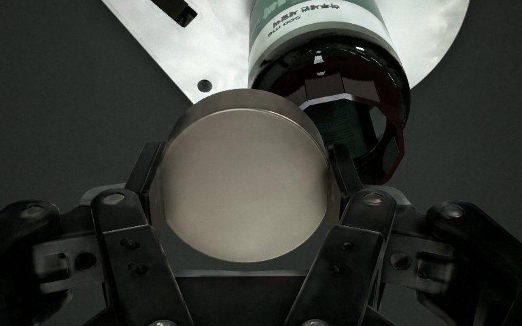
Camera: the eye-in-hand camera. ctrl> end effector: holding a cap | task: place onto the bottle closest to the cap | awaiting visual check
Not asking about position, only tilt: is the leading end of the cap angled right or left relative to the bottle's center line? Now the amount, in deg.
Left, 1°
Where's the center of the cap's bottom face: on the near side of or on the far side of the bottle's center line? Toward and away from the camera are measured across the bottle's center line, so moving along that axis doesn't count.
Near side
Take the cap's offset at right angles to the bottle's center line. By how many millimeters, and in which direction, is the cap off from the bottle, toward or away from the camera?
5.0 mm toward the camera
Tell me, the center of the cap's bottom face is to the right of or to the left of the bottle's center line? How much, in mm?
Left, 31.6 mm
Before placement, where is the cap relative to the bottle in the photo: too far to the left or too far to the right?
It's too far to the left.
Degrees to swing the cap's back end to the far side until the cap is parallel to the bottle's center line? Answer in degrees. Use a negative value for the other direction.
13
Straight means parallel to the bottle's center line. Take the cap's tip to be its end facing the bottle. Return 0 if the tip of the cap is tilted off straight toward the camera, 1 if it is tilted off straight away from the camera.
1
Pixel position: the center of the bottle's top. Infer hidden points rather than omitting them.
(336,152)
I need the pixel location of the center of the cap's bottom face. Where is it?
(245,165)
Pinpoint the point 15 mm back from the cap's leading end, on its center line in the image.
(244,186)
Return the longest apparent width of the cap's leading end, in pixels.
162 px
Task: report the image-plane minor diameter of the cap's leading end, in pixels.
145 px
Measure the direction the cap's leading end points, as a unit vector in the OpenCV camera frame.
[0.00, -0.43, 0.90]
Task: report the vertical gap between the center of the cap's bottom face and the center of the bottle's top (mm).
9.5 mm
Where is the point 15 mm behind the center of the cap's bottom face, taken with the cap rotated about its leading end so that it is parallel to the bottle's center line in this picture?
(244,195)
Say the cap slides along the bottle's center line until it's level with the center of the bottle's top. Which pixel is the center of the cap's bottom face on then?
(245,148)
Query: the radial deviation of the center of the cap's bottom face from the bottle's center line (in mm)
31.9 mm
